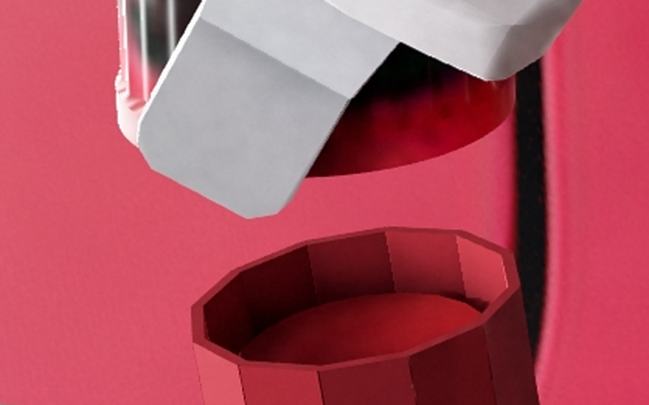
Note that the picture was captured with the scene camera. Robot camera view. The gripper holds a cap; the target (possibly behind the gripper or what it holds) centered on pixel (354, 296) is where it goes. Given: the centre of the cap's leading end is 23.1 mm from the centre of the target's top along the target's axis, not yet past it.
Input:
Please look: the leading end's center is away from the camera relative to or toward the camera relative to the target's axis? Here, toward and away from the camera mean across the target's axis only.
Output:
away
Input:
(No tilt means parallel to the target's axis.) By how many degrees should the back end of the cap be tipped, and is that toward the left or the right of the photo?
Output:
6°, toward the left.
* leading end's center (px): [316, 104]
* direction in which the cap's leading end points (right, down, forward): [0.06, 0.94, 0.34]
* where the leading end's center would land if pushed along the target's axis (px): [349, 291]
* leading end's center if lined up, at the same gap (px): [321, 109]
